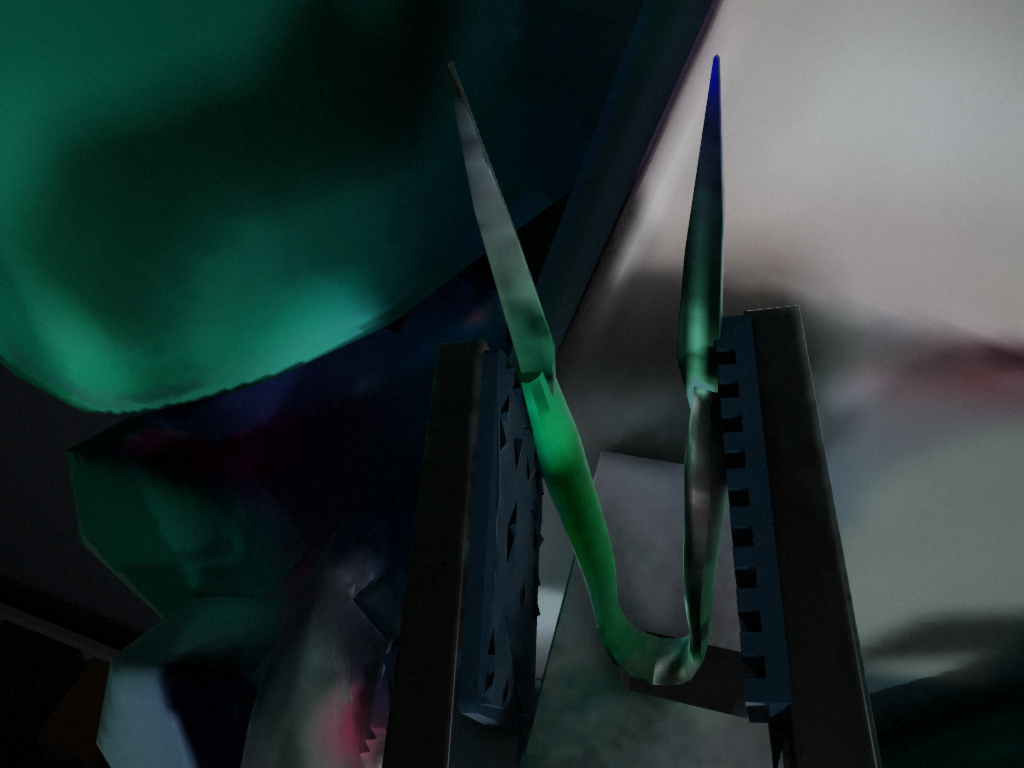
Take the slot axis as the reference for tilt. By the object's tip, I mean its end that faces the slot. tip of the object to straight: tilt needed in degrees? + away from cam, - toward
-2.8°
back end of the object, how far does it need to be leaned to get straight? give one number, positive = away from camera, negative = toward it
+2.8°
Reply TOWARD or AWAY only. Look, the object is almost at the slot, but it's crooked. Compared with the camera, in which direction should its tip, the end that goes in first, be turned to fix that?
TOWARD
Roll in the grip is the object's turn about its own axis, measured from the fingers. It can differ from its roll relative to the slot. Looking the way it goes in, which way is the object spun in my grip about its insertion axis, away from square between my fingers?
Clockwise
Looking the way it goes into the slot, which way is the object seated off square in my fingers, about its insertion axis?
Clockwise
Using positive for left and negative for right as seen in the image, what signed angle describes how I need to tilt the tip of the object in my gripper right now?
7.7°
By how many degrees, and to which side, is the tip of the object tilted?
7.7° to the right
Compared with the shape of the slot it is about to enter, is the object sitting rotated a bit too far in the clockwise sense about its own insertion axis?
Yes
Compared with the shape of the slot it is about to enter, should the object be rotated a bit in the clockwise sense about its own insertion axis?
No
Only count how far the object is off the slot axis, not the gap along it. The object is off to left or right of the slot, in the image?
Left
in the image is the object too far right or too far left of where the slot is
too far left
